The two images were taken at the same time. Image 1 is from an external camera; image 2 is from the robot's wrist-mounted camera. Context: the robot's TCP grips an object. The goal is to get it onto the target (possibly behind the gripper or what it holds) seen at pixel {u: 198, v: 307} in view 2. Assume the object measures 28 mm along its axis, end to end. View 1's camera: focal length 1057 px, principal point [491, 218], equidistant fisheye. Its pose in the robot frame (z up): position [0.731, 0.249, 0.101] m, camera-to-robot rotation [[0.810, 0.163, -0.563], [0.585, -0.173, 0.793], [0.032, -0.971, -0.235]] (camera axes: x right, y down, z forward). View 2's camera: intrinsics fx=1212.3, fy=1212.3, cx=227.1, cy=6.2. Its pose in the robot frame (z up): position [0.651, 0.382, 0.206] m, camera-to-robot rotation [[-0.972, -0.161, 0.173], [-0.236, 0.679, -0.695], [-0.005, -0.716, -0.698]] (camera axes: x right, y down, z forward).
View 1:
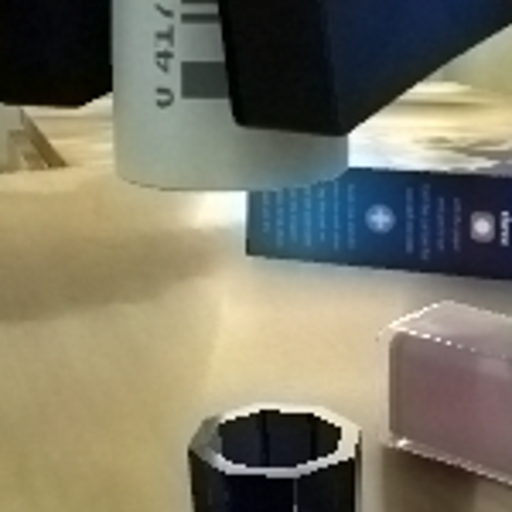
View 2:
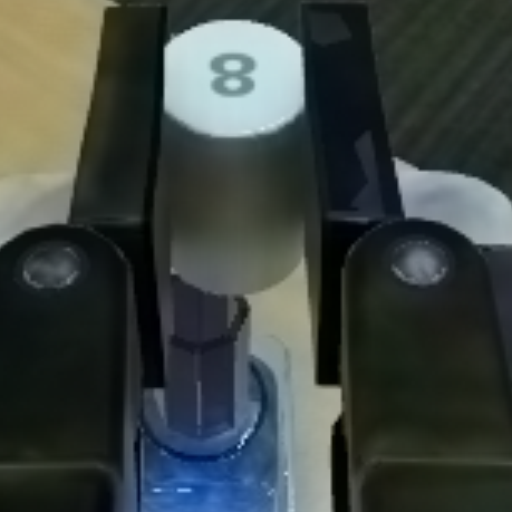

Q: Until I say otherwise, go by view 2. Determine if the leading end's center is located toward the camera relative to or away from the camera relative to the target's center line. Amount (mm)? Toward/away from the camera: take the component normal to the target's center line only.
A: 2 mm toward
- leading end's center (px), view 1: [232, 167]
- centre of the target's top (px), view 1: [275, 437]
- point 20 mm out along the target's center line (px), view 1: [267, 181]
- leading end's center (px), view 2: [234, 232]
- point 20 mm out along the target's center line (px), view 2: [194, 217]
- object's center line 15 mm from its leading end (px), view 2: [233, 151]
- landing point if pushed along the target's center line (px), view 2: [234, 322]
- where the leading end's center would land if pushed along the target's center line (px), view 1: [241, 414]
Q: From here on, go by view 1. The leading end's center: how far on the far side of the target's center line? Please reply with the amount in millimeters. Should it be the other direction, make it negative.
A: 5
